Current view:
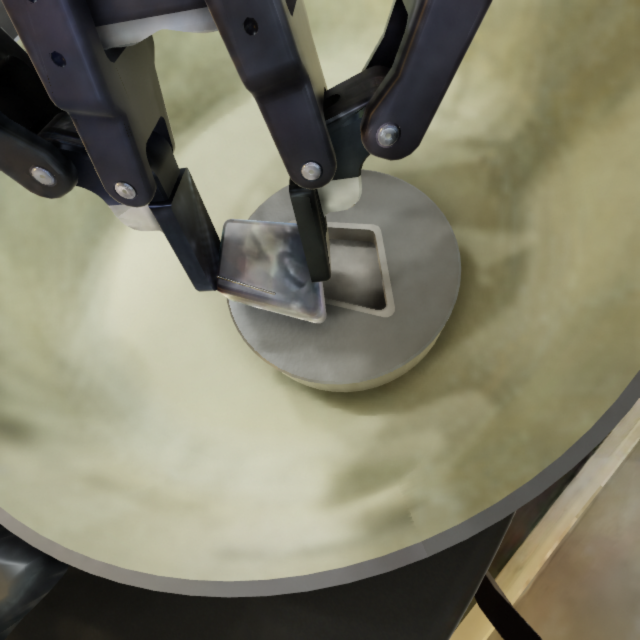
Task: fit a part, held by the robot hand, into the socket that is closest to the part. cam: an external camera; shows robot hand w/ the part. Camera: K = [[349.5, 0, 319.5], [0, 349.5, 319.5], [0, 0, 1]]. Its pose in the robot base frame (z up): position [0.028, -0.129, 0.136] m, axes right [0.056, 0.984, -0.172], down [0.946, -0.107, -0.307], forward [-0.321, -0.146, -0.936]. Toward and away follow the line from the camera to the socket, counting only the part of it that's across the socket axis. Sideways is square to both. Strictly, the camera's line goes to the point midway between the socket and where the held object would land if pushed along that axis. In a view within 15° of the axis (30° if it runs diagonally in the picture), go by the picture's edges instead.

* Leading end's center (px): [279, 278]
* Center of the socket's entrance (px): [336, 265]
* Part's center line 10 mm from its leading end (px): [272, 268]
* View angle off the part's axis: 26°
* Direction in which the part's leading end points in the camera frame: [0.16, 0.24, 0.96]
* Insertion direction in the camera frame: [0.17, 0.31, 0.94]
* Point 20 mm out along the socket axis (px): [329, 239]
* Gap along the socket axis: 4.9 mm
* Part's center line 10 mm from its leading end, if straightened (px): [272, 267]
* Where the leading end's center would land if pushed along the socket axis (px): [283, 283]

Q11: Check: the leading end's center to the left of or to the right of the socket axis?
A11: Left

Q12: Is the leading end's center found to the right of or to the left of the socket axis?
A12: Left

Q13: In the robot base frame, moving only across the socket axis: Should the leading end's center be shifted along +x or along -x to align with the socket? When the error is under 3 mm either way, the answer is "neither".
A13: -x

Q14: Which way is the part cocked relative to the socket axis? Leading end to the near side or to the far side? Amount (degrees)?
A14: 4° to the far side

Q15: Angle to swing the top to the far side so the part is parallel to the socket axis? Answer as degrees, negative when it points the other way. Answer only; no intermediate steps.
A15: 4

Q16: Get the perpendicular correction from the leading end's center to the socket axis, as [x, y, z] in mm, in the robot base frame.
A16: [-5.0, 22.8, 0.0]

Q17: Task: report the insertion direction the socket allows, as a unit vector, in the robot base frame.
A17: [0.00, 0.00, -1.00]
